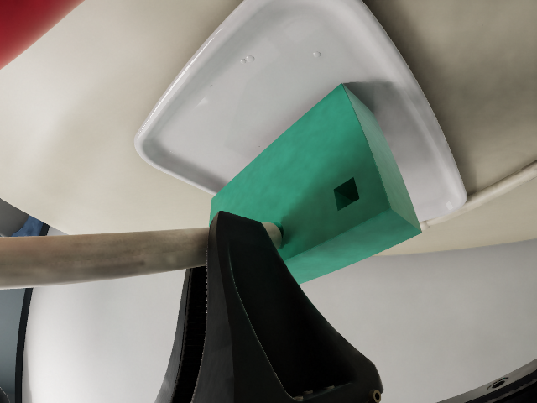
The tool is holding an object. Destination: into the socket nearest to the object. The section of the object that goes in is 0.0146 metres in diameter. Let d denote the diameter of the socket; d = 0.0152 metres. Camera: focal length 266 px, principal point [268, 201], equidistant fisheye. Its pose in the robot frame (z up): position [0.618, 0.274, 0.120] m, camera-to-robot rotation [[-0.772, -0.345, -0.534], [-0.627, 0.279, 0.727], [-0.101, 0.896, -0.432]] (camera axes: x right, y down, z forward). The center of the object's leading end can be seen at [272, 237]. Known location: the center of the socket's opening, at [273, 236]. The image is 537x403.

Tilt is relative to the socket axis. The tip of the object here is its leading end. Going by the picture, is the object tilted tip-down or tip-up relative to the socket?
tip-up
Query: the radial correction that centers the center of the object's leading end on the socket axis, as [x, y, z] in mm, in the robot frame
[0.0, 2.9, -1.6]
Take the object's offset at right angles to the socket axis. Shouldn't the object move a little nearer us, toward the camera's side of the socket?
No
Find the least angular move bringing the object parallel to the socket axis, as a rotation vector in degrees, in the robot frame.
[0, 23, 6]
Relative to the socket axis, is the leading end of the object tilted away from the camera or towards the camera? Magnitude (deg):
away, 15 deg
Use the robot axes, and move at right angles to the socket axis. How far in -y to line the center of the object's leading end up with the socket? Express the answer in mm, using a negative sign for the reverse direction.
-2.9
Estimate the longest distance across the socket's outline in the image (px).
31 px
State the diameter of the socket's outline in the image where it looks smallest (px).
18 px
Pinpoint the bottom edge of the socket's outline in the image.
[267, 251]
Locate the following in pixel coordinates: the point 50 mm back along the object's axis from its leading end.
[178, 249]
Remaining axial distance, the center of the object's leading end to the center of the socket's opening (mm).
2.5 mm
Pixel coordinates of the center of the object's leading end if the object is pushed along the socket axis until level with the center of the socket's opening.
[276, 238]
